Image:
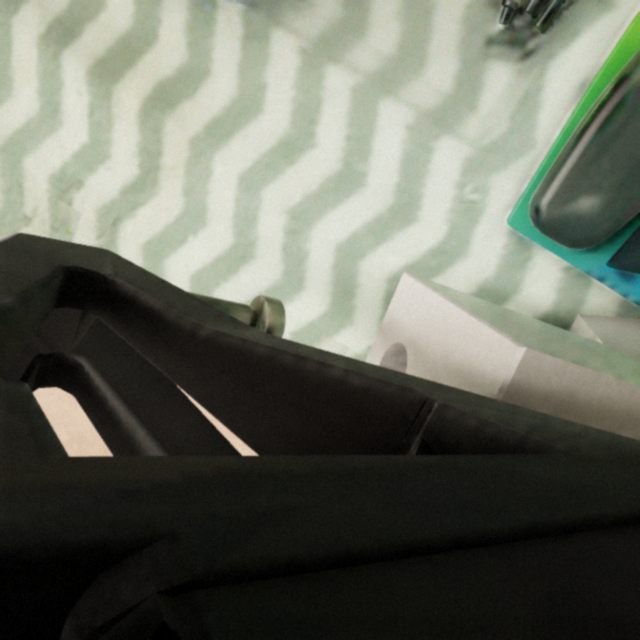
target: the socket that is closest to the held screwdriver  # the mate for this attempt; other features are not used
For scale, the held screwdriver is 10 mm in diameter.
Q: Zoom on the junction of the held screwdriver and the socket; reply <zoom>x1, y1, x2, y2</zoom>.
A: <zoom>240, 230, 450, 440</zoom>
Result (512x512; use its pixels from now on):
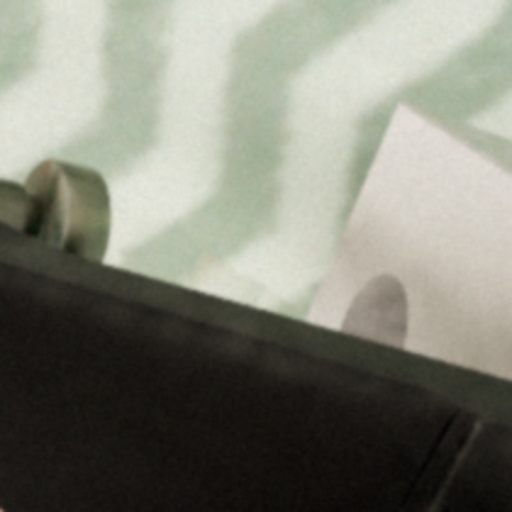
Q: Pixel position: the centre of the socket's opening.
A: (368, 343)
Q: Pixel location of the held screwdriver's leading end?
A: (86, 235)
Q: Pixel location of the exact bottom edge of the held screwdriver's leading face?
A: (71, 302)
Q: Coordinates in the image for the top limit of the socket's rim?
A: (389, 273)
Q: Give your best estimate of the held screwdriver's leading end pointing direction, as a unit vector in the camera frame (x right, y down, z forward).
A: [0.84, 0.18, 0.51]
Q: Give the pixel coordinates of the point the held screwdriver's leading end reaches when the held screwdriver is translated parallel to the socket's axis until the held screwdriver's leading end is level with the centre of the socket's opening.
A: (370, 322)
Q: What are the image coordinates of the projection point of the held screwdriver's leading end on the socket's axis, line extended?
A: (82, 257)
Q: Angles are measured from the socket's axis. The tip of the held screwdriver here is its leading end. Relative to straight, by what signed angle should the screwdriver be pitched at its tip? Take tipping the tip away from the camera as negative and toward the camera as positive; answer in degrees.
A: +11°
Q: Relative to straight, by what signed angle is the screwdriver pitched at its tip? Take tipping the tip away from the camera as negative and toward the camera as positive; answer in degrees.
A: -11°
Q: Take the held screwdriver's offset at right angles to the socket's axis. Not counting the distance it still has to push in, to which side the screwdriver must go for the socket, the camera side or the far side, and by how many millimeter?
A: To the camera side, 0.8 mm.
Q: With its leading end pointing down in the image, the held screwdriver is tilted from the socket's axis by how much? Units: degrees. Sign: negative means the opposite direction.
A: -5
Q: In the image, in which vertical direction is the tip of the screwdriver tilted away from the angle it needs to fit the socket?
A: Up
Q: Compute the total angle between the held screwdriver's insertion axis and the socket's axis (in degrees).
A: 12
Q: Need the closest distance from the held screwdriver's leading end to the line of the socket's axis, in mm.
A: 1.8
